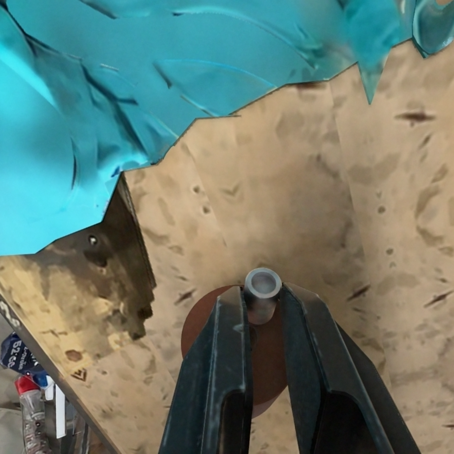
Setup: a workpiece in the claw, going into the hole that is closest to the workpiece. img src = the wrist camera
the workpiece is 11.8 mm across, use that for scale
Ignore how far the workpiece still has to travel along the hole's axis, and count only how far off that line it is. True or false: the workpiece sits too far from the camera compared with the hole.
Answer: True

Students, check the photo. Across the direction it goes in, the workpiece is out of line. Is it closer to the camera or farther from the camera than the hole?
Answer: Farther

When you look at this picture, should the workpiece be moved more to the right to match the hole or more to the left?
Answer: left

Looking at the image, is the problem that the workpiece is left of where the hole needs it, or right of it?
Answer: It's right of it.

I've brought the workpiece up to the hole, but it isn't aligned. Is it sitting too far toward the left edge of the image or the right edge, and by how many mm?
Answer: The right edge, 4.0 mm
